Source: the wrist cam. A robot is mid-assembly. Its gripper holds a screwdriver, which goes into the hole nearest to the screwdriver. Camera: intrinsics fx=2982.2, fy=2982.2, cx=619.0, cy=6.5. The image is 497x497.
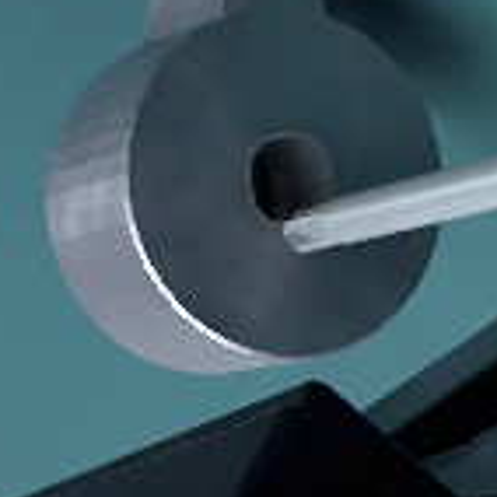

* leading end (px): (290, 233)
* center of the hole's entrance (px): (290, 180)
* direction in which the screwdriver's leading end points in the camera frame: [-0.53, 0.17, 0.83]

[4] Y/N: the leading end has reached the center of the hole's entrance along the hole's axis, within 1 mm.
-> yes
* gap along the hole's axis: 0.5 mm
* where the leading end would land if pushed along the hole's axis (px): (288, 234)
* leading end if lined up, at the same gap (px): (292, 179)

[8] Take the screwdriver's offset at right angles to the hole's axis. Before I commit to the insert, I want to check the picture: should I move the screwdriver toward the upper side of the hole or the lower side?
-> Move it toward the upper side in the picture.

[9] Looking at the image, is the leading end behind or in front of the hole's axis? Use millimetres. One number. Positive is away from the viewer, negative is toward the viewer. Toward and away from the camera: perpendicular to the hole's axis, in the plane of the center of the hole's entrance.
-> -1.6

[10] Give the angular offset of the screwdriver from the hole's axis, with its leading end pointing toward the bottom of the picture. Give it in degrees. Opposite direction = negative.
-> 0
